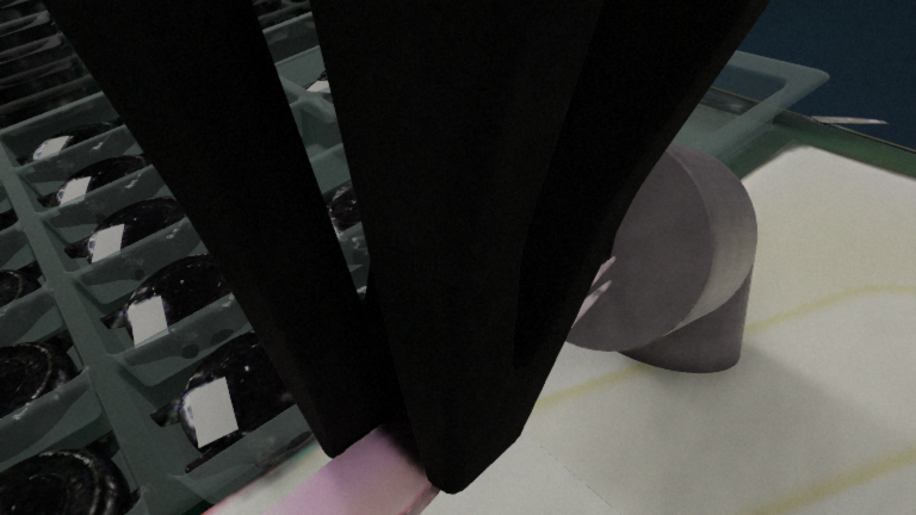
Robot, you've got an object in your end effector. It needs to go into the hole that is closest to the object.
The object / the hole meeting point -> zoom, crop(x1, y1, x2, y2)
crop(530, 170, 730, 370)
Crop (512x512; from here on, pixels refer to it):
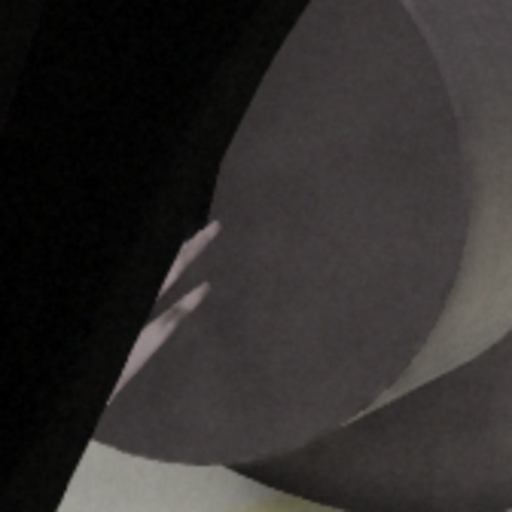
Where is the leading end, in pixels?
(210, 257)
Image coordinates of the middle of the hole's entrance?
(173, 182)
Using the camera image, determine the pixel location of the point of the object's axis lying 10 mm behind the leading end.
(163, 300)
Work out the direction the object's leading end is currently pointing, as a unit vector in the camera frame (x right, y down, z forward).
[0.52, -0.29, 0.80]
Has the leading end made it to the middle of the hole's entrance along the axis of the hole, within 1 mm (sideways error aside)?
yes
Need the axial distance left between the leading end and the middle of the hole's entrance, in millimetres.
0.9 mm
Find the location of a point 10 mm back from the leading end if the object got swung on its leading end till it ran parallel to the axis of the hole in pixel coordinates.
(158, 268)
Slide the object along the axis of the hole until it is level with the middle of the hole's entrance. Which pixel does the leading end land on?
(215, 256)
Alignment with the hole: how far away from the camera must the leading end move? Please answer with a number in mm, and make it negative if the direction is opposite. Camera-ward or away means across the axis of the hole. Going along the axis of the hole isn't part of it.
2.4
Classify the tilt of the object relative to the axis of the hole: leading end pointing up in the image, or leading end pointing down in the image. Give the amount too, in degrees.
up, 13 deg
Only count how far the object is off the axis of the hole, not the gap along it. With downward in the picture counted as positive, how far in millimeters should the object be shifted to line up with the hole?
-6.1 mm
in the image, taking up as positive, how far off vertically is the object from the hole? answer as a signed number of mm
-6.1 mm
